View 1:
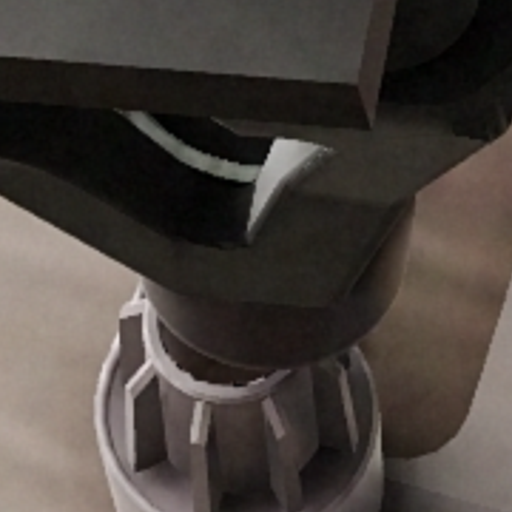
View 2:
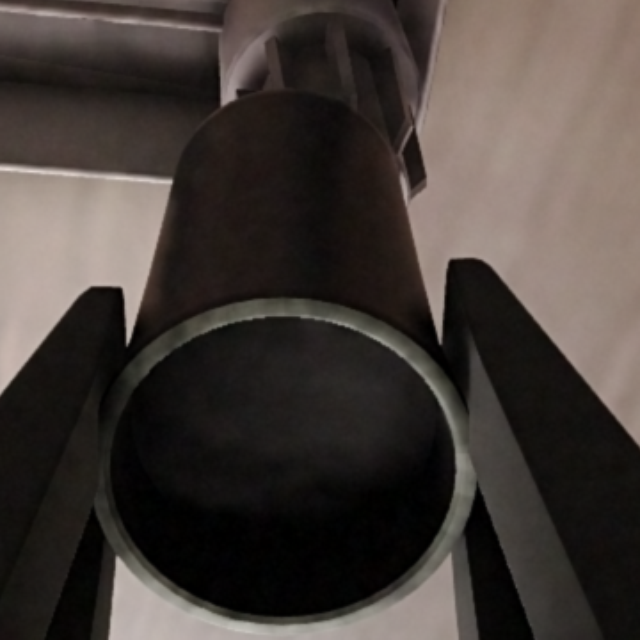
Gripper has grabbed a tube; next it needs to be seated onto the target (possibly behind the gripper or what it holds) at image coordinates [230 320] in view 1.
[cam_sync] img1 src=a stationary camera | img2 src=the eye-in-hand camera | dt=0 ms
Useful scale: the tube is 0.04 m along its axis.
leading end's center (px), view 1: (271, 255)
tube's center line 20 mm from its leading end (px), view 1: (272, 143)
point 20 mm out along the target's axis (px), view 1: (224, 227)
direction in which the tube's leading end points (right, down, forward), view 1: [-0.05, 0.40, 0.92]
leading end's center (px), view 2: (286, 185)
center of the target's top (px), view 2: (341, 199)
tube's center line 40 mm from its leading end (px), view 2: (283, 473)
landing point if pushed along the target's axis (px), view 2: (285, 178)
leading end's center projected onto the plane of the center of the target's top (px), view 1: (272, 261)

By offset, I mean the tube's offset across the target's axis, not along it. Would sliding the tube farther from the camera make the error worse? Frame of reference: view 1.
Yes

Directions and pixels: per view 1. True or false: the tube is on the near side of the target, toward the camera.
False

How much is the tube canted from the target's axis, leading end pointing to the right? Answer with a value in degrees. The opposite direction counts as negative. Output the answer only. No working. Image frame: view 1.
-1

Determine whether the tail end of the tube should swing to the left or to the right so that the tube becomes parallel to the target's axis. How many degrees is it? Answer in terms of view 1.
left, 1°

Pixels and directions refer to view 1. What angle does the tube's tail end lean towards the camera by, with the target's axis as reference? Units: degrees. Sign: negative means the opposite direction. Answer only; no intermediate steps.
-4

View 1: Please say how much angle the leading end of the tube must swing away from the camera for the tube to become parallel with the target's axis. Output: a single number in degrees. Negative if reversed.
4

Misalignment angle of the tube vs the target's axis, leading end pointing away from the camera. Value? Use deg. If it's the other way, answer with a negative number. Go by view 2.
1

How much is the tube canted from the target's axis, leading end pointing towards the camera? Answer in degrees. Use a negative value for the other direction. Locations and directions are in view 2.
-1

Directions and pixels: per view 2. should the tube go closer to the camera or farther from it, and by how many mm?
farther from the camera, 3 mm
